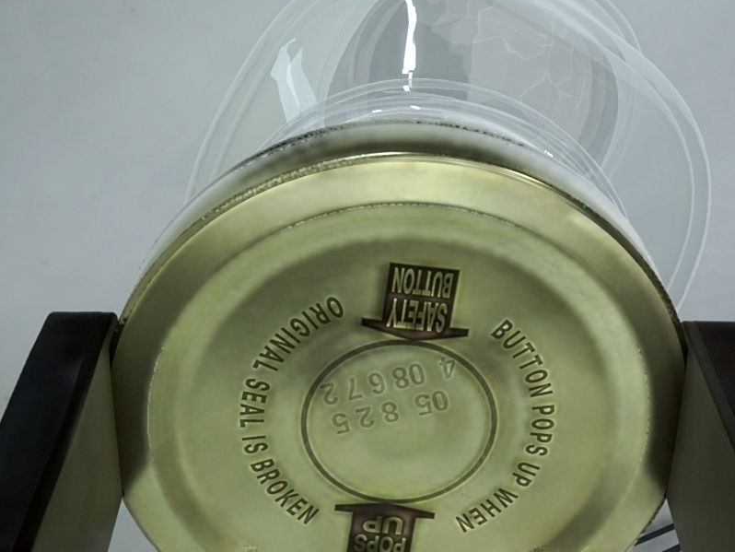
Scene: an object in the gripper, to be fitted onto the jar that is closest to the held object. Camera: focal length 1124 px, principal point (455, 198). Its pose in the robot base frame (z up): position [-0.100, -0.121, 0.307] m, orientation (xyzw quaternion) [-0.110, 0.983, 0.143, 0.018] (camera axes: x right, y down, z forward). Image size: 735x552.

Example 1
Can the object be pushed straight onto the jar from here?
Not yet. Swing the object's tail end 9° left and 6° towards the camera, pivoting on its leading end. Then guide it straight on.
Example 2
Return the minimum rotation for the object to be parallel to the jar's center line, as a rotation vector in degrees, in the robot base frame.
[6, 9, 0]
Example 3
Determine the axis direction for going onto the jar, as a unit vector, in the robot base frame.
[0.00, 0.00, -1.00]
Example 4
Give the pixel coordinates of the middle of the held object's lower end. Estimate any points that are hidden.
(400, 376)
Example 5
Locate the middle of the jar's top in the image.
(413, 327)
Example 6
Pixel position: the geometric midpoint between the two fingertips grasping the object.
(401, 350)
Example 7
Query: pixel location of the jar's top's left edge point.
(192, 268)
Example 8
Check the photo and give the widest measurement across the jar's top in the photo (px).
455
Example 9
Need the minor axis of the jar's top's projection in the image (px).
420
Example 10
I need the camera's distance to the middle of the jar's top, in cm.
14.8 cm
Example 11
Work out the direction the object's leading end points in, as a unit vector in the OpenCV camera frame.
[-0.06, -0.40, 0.91]
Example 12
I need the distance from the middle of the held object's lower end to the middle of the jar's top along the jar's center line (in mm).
13.8
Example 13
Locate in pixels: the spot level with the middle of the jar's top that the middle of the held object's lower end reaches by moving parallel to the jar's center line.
(412, 331)
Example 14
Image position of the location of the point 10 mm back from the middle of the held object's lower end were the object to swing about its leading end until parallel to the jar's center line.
(389, 414)
